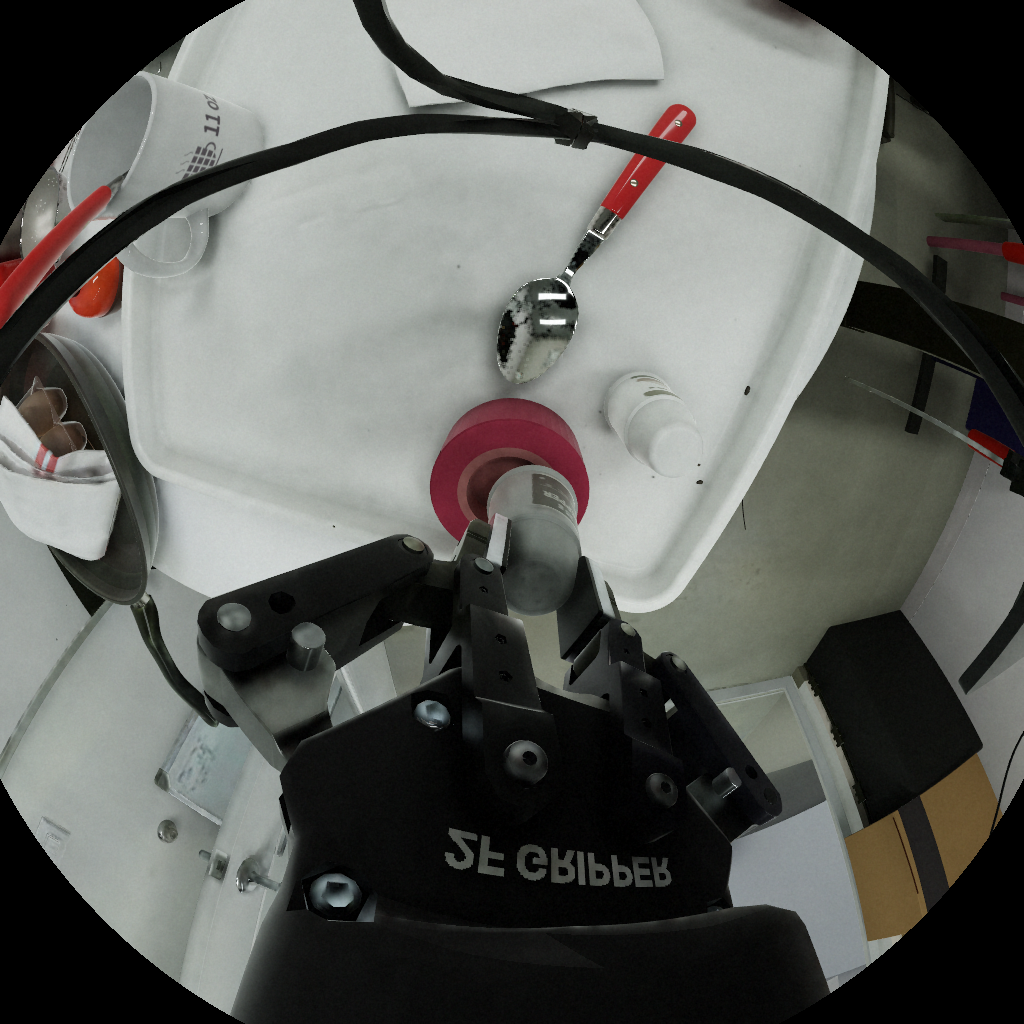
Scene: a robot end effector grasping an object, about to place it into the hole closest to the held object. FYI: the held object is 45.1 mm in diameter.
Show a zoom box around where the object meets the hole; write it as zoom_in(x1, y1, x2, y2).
zoom_in(460, 380, 790, 710)
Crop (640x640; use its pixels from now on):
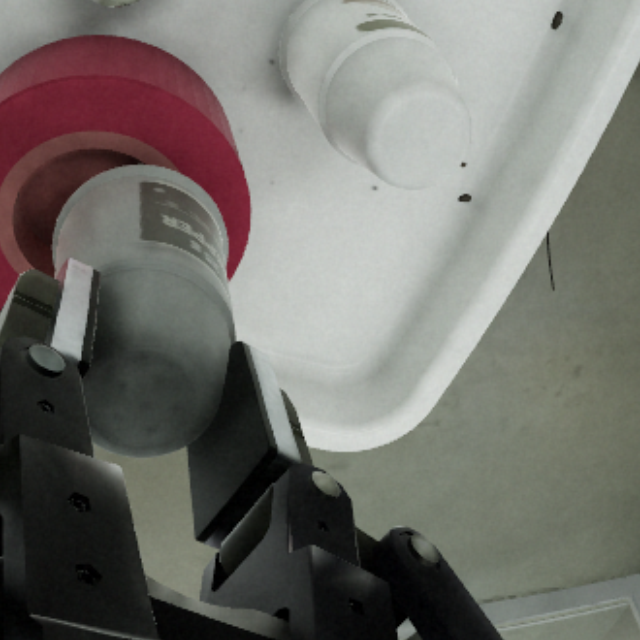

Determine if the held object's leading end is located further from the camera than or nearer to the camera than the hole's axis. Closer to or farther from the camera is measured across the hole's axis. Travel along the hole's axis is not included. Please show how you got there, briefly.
Leading end at [140, 247], hole at [95, 224]
Gap along the axis ≈ 16.5 mm
Pushed straight in, it lands at [139, 216]
Its miss has a component of 9.2 px nearer to the camera
Scale that way ≈ 3.14 px/mm
Offset = 9.2 / 3.14 = 2.9 mm
Final answer: Nearer

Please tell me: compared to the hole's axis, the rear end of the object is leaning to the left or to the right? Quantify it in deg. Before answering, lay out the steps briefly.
Leading end at [140, 247]
50 mm back along its center line: [141, 340]
If it were straight, that would be at [143, 376]
The difference has a component of 3.3 px to the left
At about 4.96 px/mm, that's 3.3 / 4.96 = 0.7 mm
Its rear end leans asin(0.7 / 50) = 1° that way, so its leading end points to the right
Final answer: Left, 1°

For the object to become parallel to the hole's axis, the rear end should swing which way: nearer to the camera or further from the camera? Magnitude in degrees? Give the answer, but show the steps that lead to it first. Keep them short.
If it were straight, the object would be seen about 32° from end-on
It's seen about 22° from end-on
Its rear end leans 32 - 22 = 10° nearer to the camera, so its leading end points further from the camera
Final answer: Further, 10°
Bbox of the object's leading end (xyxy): [53, 163, 226, 325]
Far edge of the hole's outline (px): [94, 293]
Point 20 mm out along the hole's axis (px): [92, 263]
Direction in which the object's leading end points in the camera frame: [0.04, -0.38, 0.93]
